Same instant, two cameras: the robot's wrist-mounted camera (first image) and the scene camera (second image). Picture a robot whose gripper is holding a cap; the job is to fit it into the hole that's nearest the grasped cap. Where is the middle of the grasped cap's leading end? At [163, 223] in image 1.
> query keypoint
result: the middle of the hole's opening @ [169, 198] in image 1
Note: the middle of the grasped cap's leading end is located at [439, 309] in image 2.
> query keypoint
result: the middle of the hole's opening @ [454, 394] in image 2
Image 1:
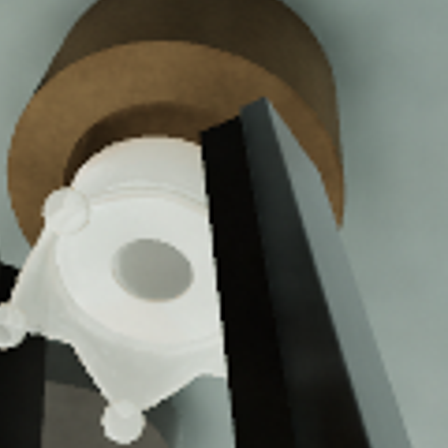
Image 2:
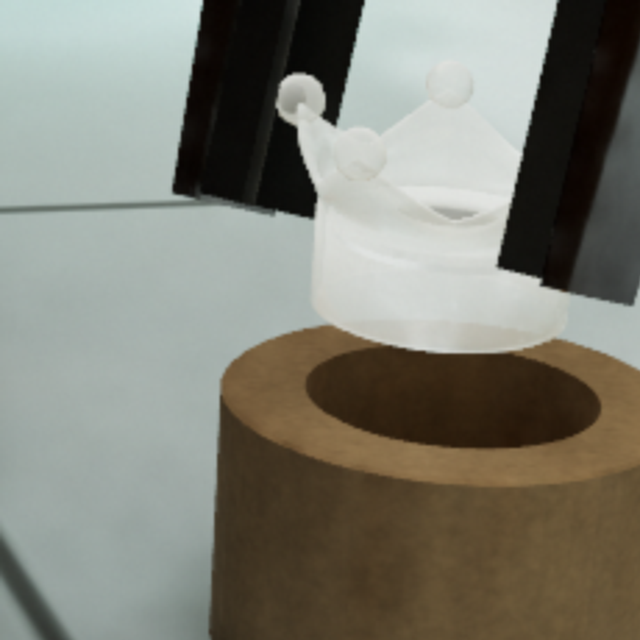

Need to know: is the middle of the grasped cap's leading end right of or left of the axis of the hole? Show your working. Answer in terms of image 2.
Leading end at [439, 309], hole at [454, 394]
Gap along the axis ≈ 13.7 mm
Pushed straight in, it lands at [432, 394]
Its miss has a component of 21.3 px left
Scale that way ≈ 6.58 px/mm
Offset = 21.3 / 6.58 = 3.2 mm
=> left
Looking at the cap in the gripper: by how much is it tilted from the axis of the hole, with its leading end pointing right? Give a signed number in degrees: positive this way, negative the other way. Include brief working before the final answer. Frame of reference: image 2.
Leading end at [439, 309]
30 mm back along its center line: [456, 115]
If it were straight, that would be at [454, 115]
The difference has a component of 1.3 px right
At about 6.87 px/mm, that's 1.3 / 6.87 = 0.2 mm
Its tail end leans asin(0.2 / 30) = 0° that way
=> 0
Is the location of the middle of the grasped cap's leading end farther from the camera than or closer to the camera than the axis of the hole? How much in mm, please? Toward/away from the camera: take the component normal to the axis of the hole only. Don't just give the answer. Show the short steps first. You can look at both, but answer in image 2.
Image 2: leading end at [439, 309], hole at [454, 394]
Image 1: leading end at [163, 223], hole at [169, 198]
Let g be the gap along the axis, d the offset away from image 2's camera, and s the offset to the right in image 2
s ≈ -3.2 mm
In image 2 it looks 12.5 mm out along the axis: 0.94 g + 0.35 d = 12.5
In image 1 it looks 0.0 mm across the axis (right is positive): 0.95 d - 0.33 s = 0.0
Solving: g = 13.7 mm, d = -1.1 mm
=> closer, 1.1 mm
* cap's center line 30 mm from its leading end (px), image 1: [138, 328]
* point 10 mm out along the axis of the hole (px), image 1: [163, 226]
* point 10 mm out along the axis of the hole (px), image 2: [459, 332]
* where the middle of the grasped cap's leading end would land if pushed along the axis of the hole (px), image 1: [172, 185]
